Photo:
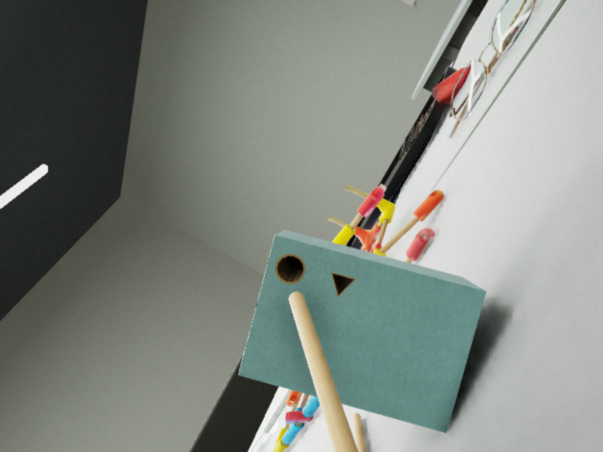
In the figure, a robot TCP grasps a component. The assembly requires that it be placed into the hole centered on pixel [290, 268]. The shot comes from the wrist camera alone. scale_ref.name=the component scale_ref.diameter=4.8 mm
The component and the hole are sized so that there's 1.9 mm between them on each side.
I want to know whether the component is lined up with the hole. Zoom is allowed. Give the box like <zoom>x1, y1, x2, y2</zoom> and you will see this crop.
<zoom>210, 220, 360, 370</zoom>
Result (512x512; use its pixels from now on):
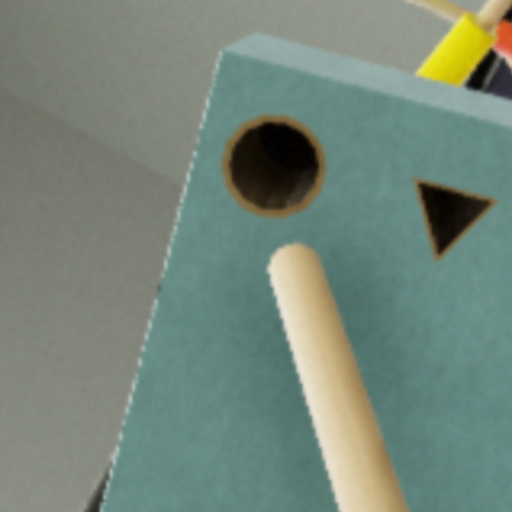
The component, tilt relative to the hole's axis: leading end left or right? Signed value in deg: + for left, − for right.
12
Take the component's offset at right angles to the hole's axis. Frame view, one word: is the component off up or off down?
down
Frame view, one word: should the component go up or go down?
up
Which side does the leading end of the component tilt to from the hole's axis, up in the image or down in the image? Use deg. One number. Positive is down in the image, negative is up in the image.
-18
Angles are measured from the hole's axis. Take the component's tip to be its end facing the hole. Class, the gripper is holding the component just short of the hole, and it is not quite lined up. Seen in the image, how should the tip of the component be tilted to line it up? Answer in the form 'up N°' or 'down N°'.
down 18°
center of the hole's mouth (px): (274, 166)
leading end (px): (294, 265)
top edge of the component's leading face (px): (295, 241)
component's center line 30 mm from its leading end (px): (352, 444)
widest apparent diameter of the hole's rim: 90 px
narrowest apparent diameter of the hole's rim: 87 px
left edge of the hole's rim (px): (229, 166)
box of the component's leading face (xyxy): [268, 242, 319, 288]
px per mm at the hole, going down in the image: 10.3
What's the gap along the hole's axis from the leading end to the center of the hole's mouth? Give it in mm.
Hard to tell when looking along the axis: probably 0 to 16 mm. A look from the side would help.
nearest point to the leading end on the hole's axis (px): (263, 181)
